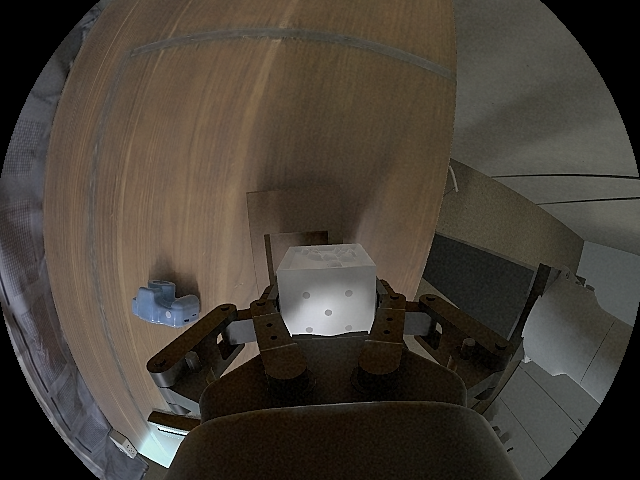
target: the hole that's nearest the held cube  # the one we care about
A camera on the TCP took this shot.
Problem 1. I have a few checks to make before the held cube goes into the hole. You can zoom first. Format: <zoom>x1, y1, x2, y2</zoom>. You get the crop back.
<zoom>220, 170, 400, 350</zoom>
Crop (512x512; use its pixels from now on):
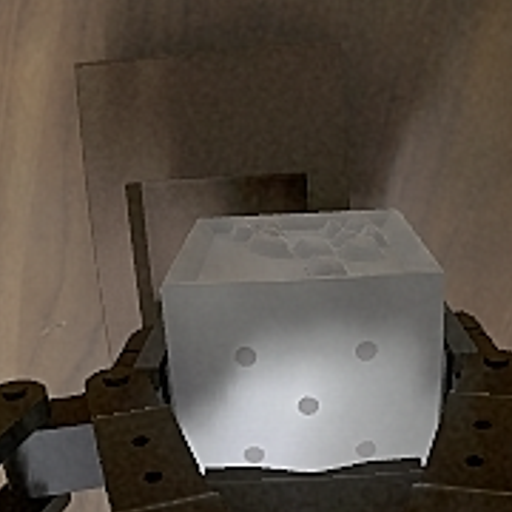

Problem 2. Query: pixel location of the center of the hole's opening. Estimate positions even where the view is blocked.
(222, 267)

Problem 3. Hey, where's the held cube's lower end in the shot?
(301, 308)

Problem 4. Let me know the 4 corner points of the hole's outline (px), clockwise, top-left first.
(124, 183), (308, 171), (317, 344), (145, 352)

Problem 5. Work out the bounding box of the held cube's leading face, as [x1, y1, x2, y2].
[196, 208, 398, 395]

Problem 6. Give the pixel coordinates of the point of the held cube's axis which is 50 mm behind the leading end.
(307, 400)

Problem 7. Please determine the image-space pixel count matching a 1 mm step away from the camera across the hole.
3.2

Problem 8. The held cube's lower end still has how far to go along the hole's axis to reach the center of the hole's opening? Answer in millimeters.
Hard to tell at this size: roughly 13 to 33 mm. A closer look would settle it.

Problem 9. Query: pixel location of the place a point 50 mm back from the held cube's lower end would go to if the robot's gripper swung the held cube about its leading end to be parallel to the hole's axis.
(309, 395)

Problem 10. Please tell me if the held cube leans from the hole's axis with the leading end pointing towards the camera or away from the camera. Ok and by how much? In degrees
Towards, 1°

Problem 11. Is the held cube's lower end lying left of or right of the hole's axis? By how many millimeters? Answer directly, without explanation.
Right, 23.6 mm

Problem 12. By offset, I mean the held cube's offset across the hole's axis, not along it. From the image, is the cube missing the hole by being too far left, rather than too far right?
No

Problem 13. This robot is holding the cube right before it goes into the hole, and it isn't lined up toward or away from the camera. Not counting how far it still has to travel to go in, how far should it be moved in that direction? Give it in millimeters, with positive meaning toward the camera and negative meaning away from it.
+3.2 mm

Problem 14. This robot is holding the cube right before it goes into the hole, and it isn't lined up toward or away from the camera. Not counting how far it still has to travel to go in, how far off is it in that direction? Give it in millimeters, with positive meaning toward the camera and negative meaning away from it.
-3.2 mm

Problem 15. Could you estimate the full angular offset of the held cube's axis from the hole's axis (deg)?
1°
